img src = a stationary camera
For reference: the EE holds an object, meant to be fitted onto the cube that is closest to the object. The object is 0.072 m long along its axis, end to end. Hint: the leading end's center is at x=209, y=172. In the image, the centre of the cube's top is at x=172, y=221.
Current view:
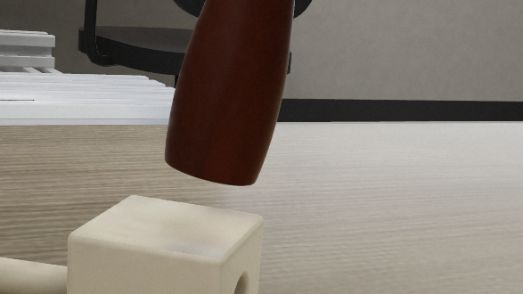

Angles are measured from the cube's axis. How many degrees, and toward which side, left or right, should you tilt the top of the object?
10 degrees, left
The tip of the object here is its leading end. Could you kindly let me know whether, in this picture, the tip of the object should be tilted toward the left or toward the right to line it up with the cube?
The tip should be tilted toward the right.
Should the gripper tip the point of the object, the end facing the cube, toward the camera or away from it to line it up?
Away from it
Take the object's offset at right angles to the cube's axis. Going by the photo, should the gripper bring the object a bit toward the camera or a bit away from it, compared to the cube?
A bit away from the camera, 4.9 mm.
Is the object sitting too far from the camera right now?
No
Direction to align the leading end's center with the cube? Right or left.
Left
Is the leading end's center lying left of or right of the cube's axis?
Right
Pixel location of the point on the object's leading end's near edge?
x=210, y=182
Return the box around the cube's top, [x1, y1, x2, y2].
[66, 192, 265, 254]
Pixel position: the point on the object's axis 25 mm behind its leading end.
x=242, y=41
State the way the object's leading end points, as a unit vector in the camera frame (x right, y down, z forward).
[-0.28, 0.93, 0.22]
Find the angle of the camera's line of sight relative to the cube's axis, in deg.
74 degrees
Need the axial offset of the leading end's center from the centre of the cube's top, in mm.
11.4 mm
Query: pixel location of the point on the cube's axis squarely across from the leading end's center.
x=176, y=164
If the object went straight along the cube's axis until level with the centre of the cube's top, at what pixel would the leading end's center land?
x=205, y=230
